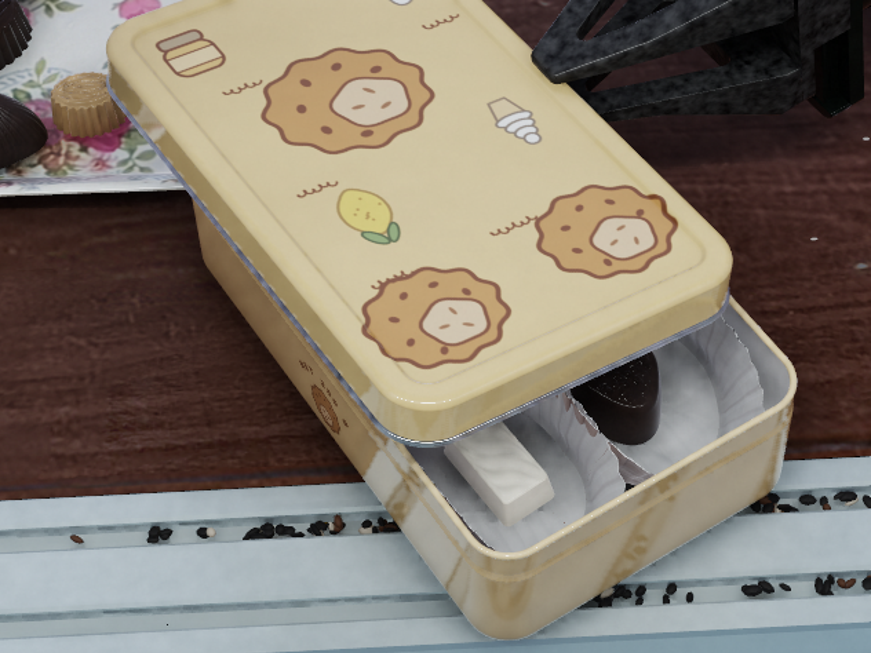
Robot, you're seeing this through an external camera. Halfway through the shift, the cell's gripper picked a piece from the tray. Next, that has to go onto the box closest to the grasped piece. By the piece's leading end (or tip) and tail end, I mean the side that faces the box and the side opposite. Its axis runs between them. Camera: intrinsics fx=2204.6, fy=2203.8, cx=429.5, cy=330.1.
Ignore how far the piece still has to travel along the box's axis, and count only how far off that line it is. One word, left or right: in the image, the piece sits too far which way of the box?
left
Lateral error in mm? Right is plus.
-22 mm
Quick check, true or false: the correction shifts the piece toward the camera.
True
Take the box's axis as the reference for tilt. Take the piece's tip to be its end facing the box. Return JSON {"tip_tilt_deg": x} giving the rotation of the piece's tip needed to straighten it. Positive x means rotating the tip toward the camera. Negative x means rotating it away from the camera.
{"tip_tilt_deg": -8}
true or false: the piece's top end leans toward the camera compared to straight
false
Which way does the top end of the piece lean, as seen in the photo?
Right
